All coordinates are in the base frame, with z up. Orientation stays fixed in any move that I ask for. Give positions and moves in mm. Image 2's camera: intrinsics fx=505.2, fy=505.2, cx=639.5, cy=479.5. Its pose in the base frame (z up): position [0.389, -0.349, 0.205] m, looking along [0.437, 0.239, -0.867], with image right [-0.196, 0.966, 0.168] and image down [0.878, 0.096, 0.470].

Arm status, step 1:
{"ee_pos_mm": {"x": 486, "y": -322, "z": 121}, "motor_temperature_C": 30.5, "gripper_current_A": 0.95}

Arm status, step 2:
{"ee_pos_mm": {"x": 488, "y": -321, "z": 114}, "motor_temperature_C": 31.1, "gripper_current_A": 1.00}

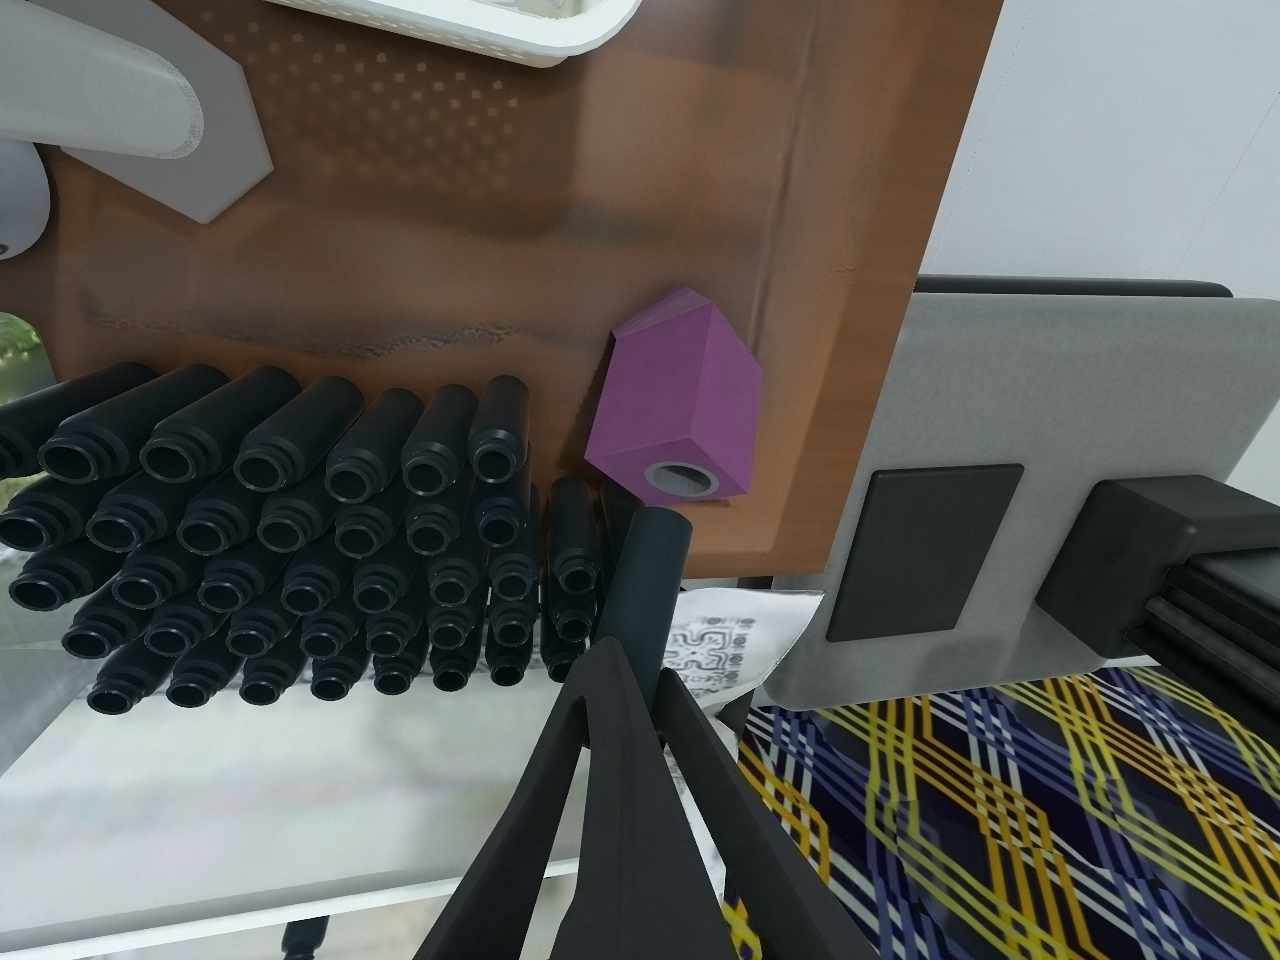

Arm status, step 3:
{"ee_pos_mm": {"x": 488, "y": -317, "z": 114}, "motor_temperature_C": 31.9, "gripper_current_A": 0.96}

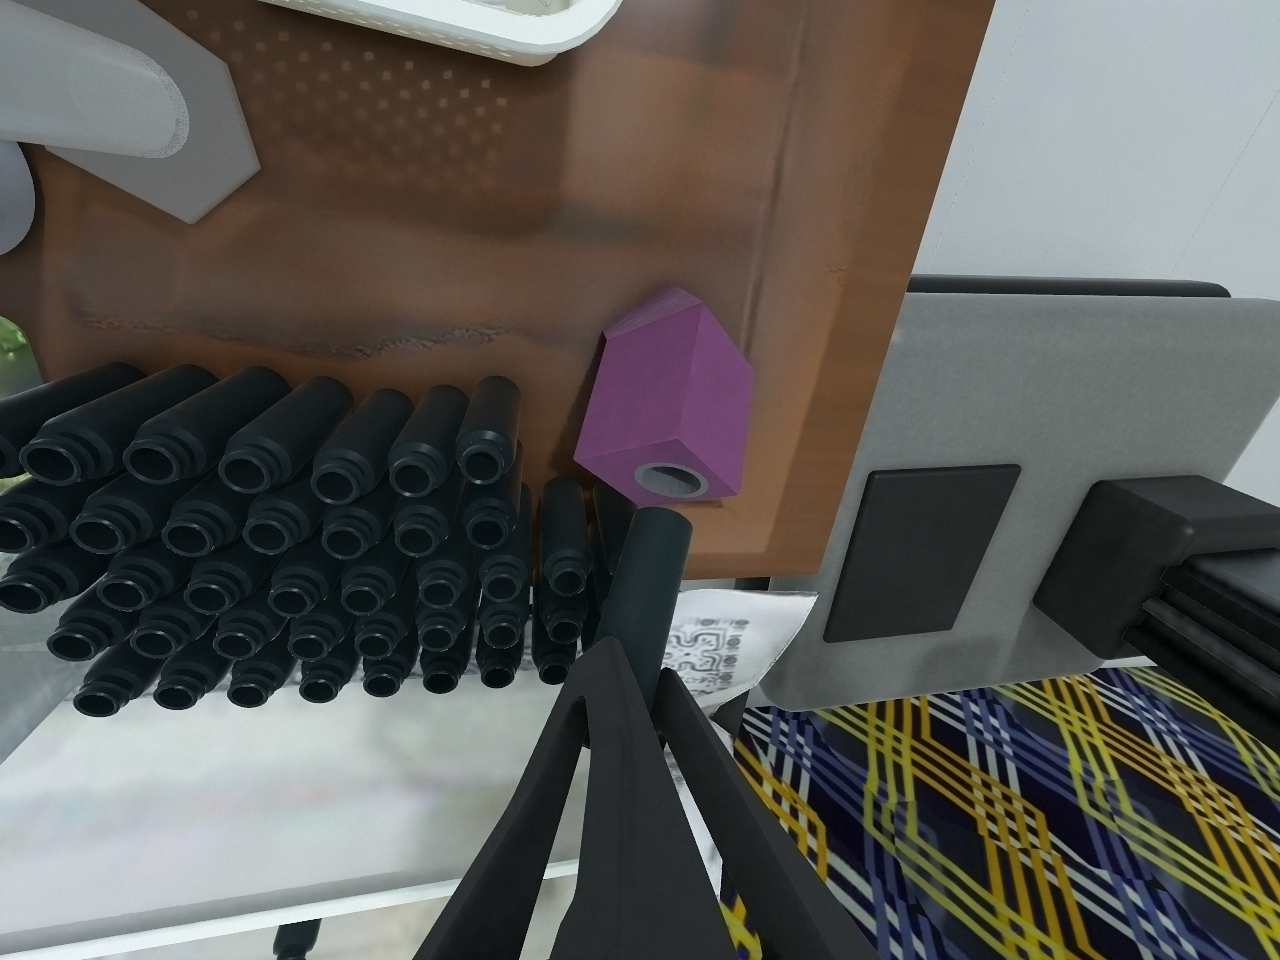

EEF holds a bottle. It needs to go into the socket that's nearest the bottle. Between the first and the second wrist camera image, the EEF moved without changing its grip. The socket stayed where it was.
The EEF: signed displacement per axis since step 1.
{"x": 2, "y": 5, "z": -7}
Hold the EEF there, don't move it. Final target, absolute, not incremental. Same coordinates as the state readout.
{"x": 488, "y": -317, "z": 114}
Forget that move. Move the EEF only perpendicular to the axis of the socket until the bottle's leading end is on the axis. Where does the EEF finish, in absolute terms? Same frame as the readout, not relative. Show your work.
Now at {"x": 488, "y": -317, "z": 114}
Move by {"x": 2, "y": 1, "z": -2}
x: 488 + 2 = 490
y: -317 + 1 = -316
z: 114 - 2 = 112
Answer: {"x": 490, "y": -316, "z": 112}
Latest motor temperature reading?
31.9 C
